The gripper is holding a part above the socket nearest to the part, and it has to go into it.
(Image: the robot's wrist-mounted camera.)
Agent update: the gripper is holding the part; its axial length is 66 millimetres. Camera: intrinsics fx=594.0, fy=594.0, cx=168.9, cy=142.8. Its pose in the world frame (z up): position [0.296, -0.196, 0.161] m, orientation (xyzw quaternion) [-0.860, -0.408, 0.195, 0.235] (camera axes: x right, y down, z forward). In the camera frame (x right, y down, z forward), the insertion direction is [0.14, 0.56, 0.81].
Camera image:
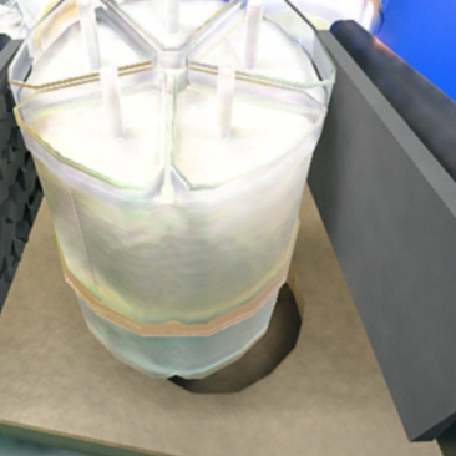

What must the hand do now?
Tilt the part's back end 8° left and 4° closer to the camera, pivoting on its bottom. Move the part 6.1 mm right and 1.0 mm farther from the camera. Then guide it straight in.

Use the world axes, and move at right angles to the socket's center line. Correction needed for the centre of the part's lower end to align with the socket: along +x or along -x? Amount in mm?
+x, 1.4 mm

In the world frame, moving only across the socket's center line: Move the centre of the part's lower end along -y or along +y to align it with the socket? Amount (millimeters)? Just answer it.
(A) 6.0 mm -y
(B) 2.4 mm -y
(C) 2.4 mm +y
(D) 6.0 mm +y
D

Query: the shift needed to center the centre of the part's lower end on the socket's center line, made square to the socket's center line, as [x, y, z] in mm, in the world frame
[1.4, 6.0, 0.0]

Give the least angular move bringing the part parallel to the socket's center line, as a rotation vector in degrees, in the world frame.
[9, 1, 0]

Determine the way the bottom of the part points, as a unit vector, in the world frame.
[0.02, -0.16, -0.99]

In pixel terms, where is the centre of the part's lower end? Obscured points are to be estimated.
(178, 285)

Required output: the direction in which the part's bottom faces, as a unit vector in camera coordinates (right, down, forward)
[0.03, 0.65, 0.76]

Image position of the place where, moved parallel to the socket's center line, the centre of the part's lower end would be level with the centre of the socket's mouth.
(187, 312)
